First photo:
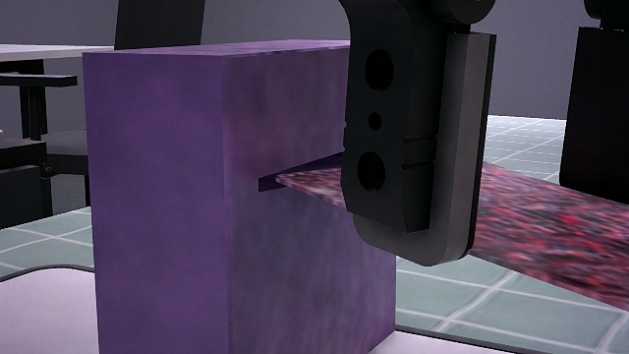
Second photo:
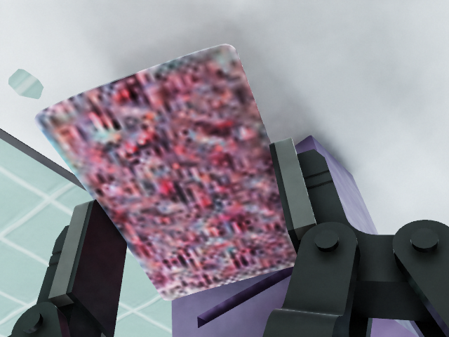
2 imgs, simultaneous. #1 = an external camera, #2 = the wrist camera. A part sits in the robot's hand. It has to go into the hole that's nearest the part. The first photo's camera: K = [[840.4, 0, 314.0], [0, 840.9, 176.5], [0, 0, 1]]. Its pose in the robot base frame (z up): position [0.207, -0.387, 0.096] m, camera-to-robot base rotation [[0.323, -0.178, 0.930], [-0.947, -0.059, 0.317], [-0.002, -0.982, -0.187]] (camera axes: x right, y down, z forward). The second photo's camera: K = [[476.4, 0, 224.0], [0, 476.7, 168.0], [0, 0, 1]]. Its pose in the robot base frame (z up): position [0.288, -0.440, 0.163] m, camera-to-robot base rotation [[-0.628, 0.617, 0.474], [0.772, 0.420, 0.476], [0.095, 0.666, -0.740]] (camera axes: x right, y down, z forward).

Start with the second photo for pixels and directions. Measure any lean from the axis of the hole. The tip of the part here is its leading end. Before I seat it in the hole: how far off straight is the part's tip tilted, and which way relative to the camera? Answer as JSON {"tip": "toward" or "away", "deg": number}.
{"tip": "away", "deg": 11}
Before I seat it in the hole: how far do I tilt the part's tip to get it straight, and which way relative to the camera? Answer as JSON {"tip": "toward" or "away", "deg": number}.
{"tip": "toward", "deg": 11}
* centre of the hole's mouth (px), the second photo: (255, 289)
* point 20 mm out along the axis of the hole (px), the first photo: (404, 174)
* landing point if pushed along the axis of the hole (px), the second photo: (256, 292)
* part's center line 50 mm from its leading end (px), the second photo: (183, 180)
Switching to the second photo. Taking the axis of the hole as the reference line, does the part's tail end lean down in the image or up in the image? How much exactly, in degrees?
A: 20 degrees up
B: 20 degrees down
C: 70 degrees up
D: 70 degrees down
A
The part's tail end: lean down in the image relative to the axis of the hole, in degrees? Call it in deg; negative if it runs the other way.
-20
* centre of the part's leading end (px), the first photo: (368, 164)
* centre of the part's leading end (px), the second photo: (237, 280)
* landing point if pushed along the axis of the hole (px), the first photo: (324, 160)
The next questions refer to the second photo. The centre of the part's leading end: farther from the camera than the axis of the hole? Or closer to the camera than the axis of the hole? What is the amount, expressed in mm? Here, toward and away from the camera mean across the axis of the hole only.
closer, 1.6 mm
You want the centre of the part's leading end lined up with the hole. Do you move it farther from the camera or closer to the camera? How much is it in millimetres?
farther, 1.6 mm
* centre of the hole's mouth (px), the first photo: (325, 167)
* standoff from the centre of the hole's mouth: 11.3 mm
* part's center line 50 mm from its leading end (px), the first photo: (551, 224)
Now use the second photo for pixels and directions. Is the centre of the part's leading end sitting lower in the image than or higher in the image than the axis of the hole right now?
lower
